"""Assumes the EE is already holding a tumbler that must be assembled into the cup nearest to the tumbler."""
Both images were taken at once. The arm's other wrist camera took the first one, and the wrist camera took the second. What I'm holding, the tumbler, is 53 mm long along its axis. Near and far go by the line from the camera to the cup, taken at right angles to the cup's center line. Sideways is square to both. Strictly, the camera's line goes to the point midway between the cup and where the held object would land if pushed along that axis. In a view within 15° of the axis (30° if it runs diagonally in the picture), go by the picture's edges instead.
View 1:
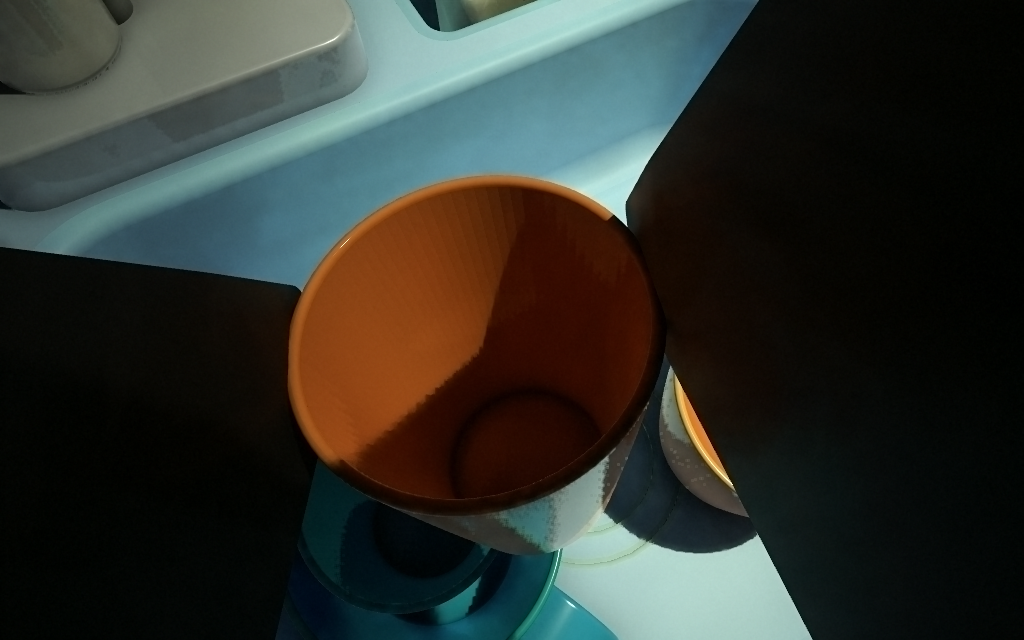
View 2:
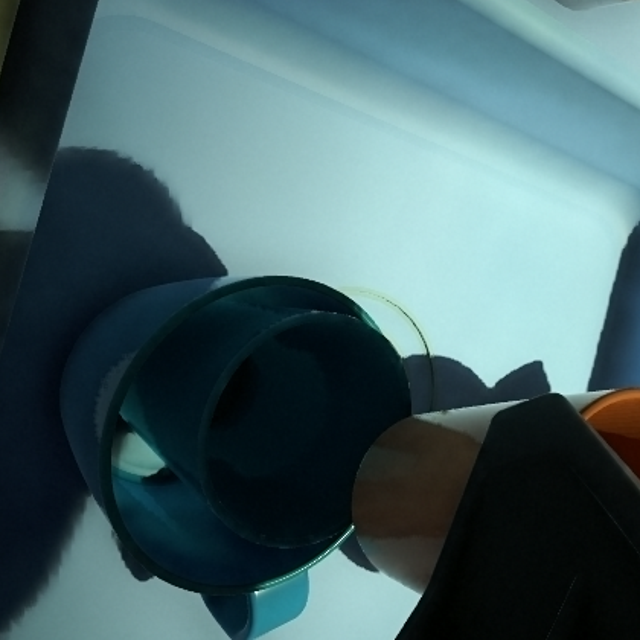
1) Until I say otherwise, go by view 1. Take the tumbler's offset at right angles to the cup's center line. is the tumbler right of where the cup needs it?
yes
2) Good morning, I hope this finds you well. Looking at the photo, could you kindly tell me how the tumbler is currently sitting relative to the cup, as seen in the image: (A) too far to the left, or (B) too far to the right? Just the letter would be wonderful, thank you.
B
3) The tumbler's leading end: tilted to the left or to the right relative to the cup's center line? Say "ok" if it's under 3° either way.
right
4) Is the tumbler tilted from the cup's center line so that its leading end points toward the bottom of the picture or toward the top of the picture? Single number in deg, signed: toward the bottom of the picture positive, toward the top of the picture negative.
6.8
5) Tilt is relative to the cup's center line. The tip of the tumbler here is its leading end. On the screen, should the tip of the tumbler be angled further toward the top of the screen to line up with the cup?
Yes
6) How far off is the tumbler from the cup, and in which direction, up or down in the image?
3 mm up
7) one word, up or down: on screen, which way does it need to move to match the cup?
down
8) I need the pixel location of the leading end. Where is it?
(529, 467)
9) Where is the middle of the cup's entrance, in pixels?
(403, 491)
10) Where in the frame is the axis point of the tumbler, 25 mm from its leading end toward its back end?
(507, 414)
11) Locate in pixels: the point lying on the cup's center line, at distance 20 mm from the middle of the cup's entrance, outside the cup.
(387, 471)
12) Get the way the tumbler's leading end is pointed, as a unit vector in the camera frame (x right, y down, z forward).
[0.15, 0.50, 0.85]
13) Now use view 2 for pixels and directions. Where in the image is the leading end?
(422, 496)
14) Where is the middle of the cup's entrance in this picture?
(315, 431)
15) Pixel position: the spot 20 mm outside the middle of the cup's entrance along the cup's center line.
(385, 464)
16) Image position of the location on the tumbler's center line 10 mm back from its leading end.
(455, 502)
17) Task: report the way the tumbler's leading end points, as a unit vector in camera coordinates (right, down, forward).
[-0.67, 0.05, 0.74]
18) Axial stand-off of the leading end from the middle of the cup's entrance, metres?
0.006 m
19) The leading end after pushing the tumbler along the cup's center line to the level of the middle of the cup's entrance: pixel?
(401, 486)
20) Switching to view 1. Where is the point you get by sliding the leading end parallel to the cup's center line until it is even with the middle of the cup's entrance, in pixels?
(527, 473)
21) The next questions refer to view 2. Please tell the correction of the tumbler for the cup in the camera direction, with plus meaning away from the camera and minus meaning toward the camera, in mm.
-23 mm
